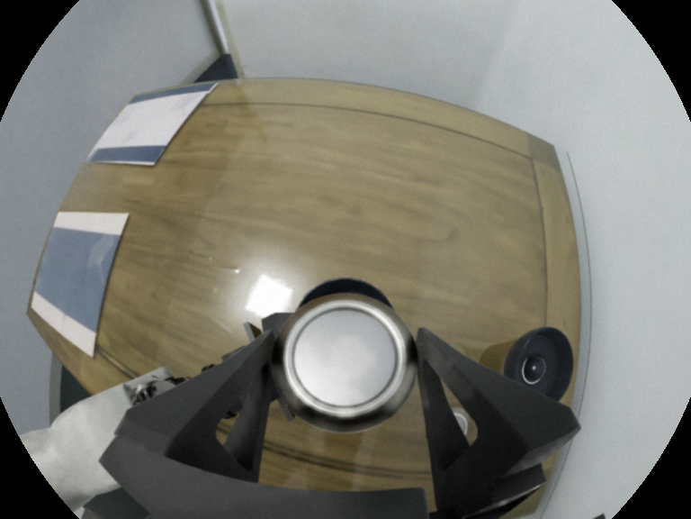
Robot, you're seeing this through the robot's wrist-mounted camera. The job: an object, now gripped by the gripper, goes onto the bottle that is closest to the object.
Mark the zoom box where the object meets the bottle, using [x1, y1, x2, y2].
[200, 209, 510, 519]
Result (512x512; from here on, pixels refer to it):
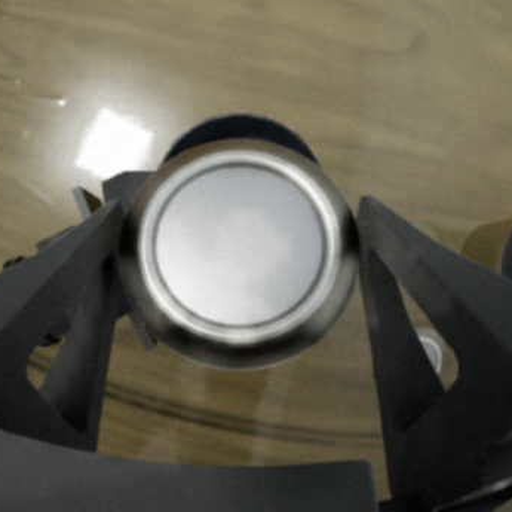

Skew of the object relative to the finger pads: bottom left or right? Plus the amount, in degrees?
0 deg

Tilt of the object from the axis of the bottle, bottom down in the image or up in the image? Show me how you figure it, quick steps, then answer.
Bottom at (239, 252)
10 mm back along its center line: (239, 244)
If it were straight, that would be at (238, 255)
The difference has a component of 11.3 px up in the image
At about 3.97 px/mm, that's 11.3 / 3.97 = 2.8 mm
Its back end leans asin(2.8 / 10) = 16° that way, so its bottom points down in the image
Final answer: Down

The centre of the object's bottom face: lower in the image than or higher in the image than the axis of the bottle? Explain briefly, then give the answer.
Bottom at (239, 252), bottle at (239, 198)
Gap along the axis ≈ 25.0 mm
Pushed straight on, it lands at (240, 247)
Its miss has a component of 48.9 px down in the image
Scale that way ≈ 3.0 px/mm
Offset = 48.9 / 3.0 = 16.3 mm
Final answer: Lower

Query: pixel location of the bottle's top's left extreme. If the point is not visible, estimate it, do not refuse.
(150, 196)

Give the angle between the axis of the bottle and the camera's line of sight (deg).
3 deg

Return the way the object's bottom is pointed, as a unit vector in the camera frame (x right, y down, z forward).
[0.00, 0.58, 0.82]
